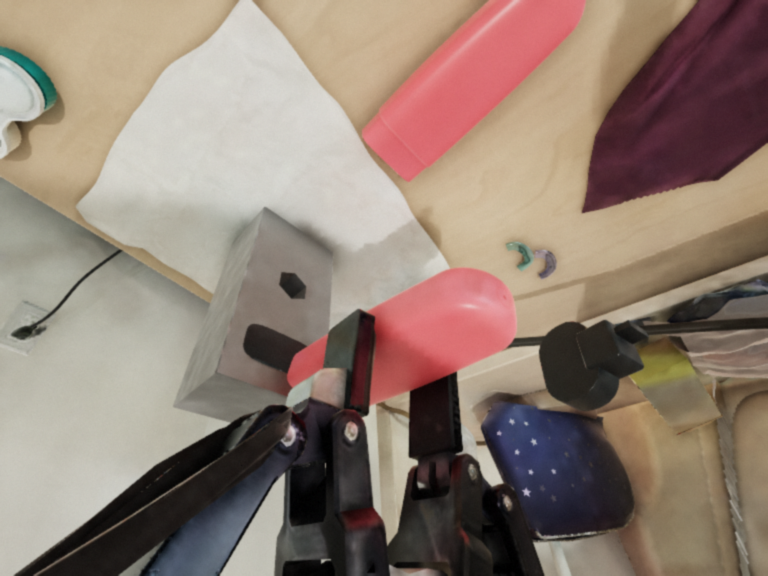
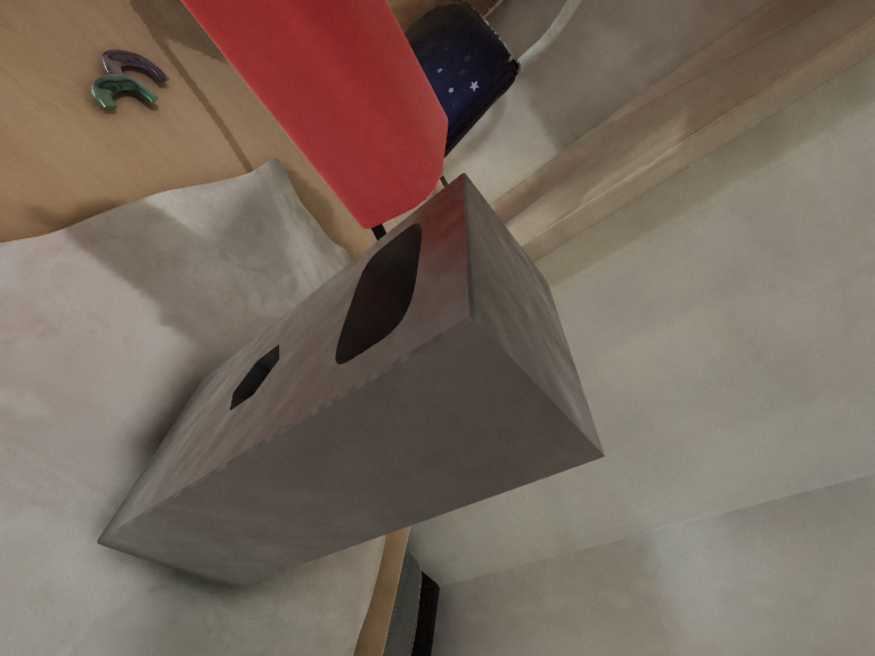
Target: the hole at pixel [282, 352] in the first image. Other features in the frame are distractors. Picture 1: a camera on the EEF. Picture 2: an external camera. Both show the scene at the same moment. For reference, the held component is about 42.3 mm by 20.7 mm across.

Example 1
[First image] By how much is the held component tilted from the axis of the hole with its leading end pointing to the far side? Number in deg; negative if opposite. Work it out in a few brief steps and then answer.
If it were straight, the held component would be seen about 46° from end-on
It's seen about 34° from end-on
Its rear end leans 46 - 34 = 12° to the near side, so its leading end points to the far side
Final answer: +12
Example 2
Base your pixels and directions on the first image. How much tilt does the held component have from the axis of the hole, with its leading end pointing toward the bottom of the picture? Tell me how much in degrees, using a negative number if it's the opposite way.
-1
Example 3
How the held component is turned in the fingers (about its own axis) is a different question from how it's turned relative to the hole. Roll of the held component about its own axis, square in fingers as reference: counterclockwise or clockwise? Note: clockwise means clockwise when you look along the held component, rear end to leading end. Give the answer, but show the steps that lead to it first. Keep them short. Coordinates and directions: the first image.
Across its leading end, its midline runs from (289, 365) to (359, 398)
Square in the fingers, that would run from (289, 368) to (359, 396)
So it's rolled about 4° clockwise
Final answer: Clockwise
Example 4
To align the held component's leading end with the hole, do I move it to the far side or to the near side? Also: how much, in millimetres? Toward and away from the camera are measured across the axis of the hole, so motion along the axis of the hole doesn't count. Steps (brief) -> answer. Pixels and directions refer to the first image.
The first image: leading end at (326, 382), hole at (282, 352)
The second image: leading end at (407, 166), hole at (382, 283)
Let g be the gap along the axis, d the offset away from the first image's camera, and s the offset downward in the first image
s ≈ 25.3 mm
In the first image it looks 8.2 mm out along the axis: 0.68 g + 0.73 d - 0.07 s = 8.2
In the second image it looks 14.3 mm out along the axis: 0.95 g + 0.3 d + 0.09 s = 14.3
Solving: g = 11.8 mm, d = 2.6 mm
Final answer: Near side, 2.6 mm
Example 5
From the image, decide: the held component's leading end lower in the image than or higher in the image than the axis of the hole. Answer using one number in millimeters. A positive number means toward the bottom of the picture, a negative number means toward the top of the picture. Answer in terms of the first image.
+25.3
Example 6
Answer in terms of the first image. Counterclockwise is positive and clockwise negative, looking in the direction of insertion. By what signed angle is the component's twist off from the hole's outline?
-7°
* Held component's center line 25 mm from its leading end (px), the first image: (354, 368)
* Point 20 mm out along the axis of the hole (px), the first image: (306, 335)
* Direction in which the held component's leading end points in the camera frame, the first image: [-0.63, 0.43, 0.64]
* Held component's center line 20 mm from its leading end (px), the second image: (351, 79)
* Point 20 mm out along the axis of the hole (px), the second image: (311, 216)
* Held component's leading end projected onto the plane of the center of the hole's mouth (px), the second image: (439, 204)
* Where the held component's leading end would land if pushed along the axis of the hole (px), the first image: (311, 391)
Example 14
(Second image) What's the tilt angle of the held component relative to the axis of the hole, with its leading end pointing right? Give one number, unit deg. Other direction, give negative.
-6
